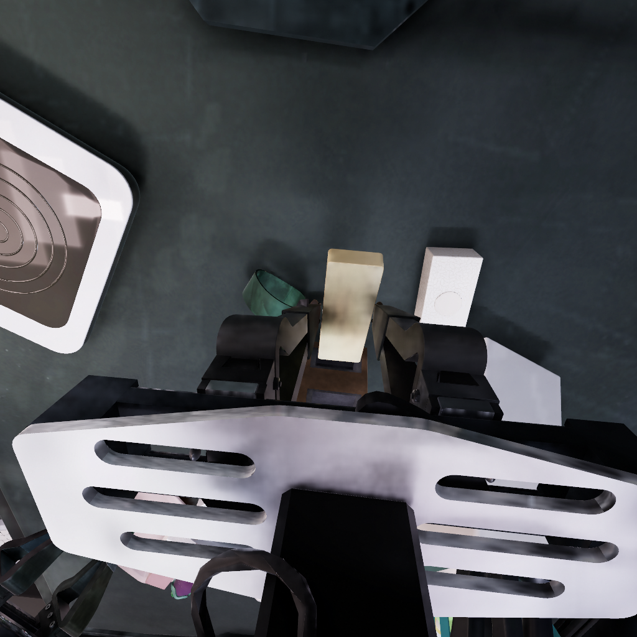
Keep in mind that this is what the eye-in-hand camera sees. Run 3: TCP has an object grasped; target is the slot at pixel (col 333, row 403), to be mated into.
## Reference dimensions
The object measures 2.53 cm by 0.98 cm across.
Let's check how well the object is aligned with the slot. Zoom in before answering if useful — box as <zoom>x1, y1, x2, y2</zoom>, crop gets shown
<zoom>230, 220, 480, 470</zoom>
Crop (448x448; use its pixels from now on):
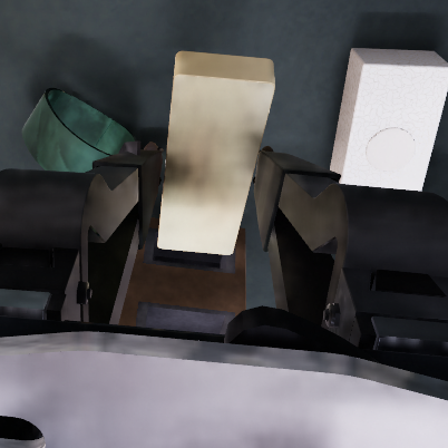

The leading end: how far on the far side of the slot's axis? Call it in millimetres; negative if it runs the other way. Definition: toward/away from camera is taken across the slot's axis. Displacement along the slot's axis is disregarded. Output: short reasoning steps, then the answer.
Leading end at [195, 240], slot at [185, 327]
Gap along the axis ≈ 37.9 mm
Pushed straight in, it lands at [182, 297]
Its miss has a component of 29.1 px further from the camera
Scale that way ≈ 2.34 px/mm
Offset = 29.1 / 2.34 = 12.4 mm
=> 12.4

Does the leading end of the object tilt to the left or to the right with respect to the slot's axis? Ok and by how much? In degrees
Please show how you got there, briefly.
Leading end at [195, 240]
50 mm back along its center line: [213, 136]
If it were straight, that would be at [217, 137]
The difference has a component of 4.4 px to the left
At about 3.57 px/mm, that's 4.4 / 3.57 = 1.2 mm
Its back end leans asin(1.2 / 50) = 1° that way, so its leading end points to the right
=> Right, 1°

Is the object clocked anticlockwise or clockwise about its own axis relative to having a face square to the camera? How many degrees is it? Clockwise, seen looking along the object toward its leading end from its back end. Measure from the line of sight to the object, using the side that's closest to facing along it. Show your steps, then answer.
Across its leading end, its midline runs from [158, 236] to [232, 243]
Square to the camera, that would run from [158, 233] to [231, 247]
So it's rolled about 6° anticlockwise
=> Anticlockwise, 6°

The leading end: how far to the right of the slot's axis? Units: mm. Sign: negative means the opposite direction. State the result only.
-3.6

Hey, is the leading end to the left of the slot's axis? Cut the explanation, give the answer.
Yes

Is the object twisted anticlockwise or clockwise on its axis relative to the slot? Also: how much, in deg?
0°

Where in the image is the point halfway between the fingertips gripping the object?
[208, 167]

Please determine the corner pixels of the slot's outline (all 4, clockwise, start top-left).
[147, 306], [225, 315], [225, 350], [143, 341]

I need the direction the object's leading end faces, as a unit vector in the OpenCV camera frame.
[-0.06, 0.66, 0.75]

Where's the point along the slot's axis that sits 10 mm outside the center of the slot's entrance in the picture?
[188, 314]
